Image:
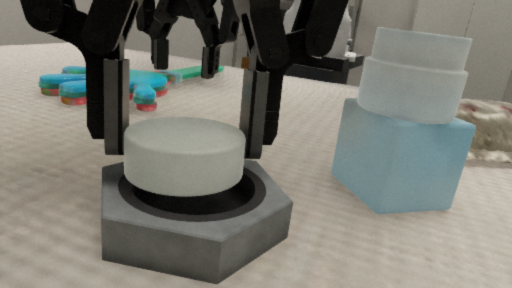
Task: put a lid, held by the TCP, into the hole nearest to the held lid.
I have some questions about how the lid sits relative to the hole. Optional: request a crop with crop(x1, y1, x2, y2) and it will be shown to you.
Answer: crop(20, 28, 280, 288)
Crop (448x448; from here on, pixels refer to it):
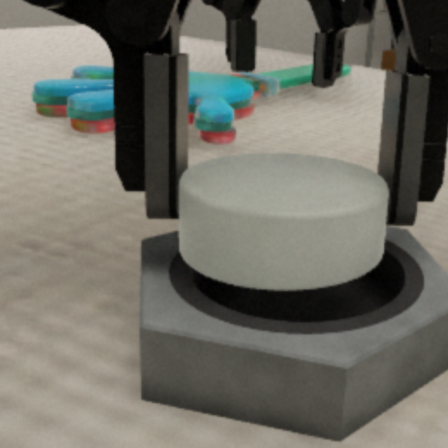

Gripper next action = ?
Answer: Move the lid 4.5 mm right and 2.2 mm towards the camera. Then push it straight in.
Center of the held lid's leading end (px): [284, 246]
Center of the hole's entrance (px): [301, 267]
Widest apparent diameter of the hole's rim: 214 px
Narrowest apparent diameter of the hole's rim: 95 px
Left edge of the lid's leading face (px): [180, 243]
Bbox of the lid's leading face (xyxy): [179, 212, 383, 291]
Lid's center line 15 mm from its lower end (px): [286, 190]
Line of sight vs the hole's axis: 63.8°
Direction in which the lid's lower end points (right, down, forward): [-0.09, 0.95, 0.31]
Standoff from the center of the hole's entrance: 4.5 mm
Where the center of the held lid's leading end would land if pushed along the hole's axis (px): [283, 262]
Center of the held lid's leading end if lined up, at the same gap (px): [302, 251]
